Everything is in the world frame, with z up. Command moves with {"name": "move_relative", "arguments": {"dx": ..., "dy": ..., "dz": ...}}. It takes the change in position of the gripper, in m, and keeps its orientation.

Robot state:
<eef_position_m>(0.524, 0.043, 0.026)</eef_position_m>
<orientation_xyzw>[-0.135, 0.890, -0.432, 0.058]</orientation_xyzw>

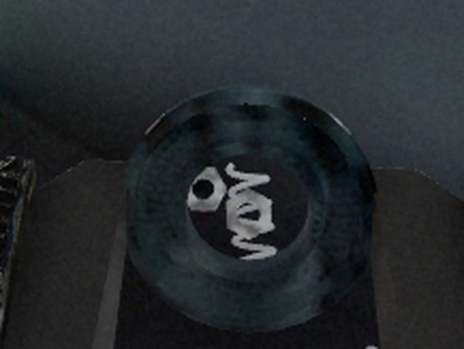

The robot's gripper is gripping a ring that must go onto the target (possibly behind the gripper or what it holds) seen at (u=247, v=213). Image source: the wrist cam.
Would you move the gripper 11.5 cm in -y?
{"name": "move_relative", "arguments": {"dx": 0.000, "dy": -0.115, "dz": 0.000}}
